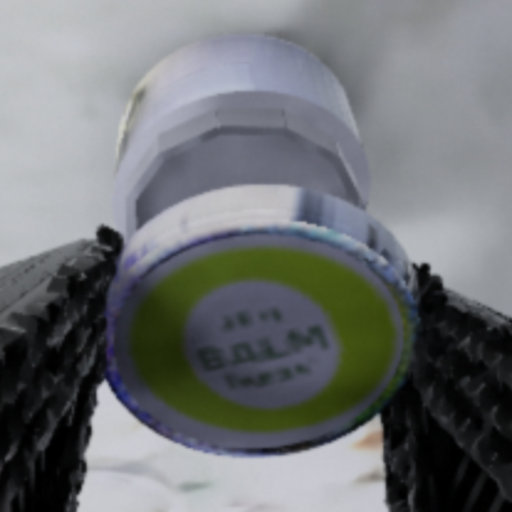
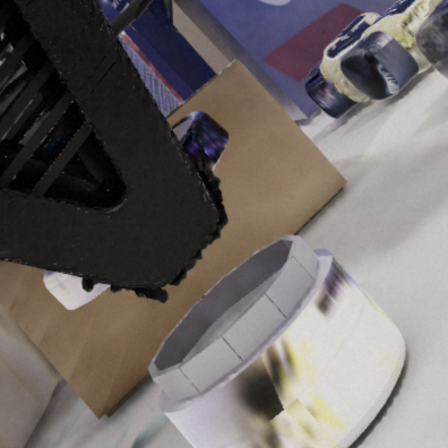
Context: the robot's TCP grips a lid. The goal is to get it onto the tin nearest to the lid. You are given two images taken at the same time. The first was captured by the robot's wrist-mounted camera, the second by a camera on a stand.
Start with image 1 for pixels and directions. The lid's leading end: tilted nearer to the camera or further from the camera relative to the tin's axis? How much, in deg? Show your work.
Leading end at (258, 320)
10 mm back along its center line: (257, 373)
If it were straight, that would be at (265, 379)
The difference has a component of 6.5 px nearer to the camera
At about 5.2 px/mm, that's 6.5 / 5.2 = 1.2 mm
Its tail end leans asin(1.2 / 10) = 7° that way, so its leading end points further from the camera
Final answer: further, 7°
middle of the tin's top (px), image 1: (244, 225)
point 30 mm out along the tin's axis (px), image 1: (260, 383)
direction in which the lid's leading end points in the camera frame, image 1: [0.05, -0.56, 0.83]
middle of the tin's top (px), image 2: (222, 301)
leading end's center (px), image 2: (148, 218)
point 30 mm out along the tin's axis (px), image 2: (110, 172)
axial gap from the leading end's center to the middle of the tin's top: 19.5 mm
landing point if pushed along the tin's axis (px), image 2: (221, 302)
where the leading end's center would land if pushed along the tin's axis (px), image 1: (248, 224)
